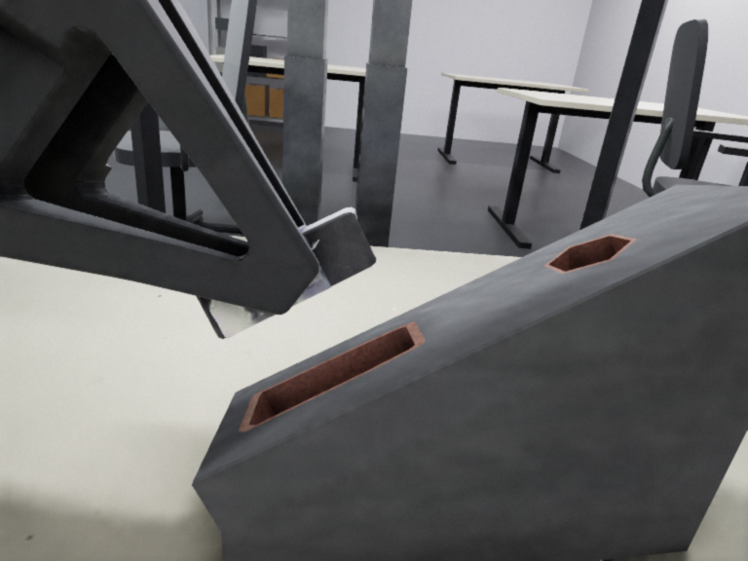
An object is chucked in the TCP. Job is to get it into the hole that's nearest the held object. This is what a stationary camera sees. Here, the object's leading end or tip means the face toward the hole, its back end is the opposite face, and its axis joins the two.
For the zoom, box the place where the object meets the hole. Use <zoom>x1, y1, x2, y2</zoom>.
<zoom>140, 210, 450, 520</zoom>
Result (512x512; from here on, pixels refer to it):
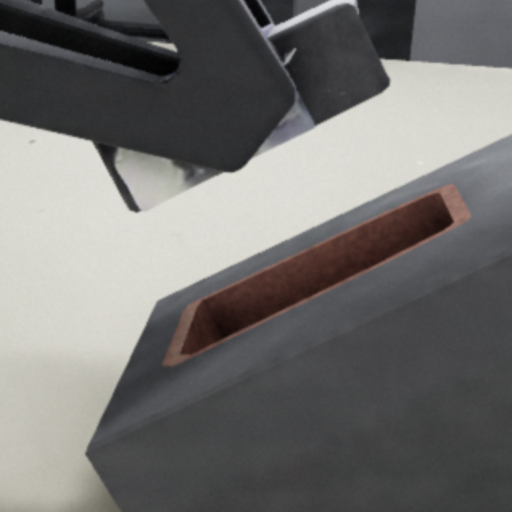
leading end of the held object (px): (266,141)
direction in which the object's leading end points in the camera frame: [0.42, 0.88, 0.21]
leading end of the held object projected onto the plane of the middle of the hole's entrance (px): (322,250)
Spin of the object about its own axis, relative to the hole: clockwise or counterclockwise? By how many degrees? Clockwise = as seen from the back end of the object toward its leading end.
counterclockwise, 1.4°
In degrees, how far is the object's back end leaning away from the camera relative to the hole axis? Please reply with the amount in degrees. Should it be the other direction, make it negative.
-0.2
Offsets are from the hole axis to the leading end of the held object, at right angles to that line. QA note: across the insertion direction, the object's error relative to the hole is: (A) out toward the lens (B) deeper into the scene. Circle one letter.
B
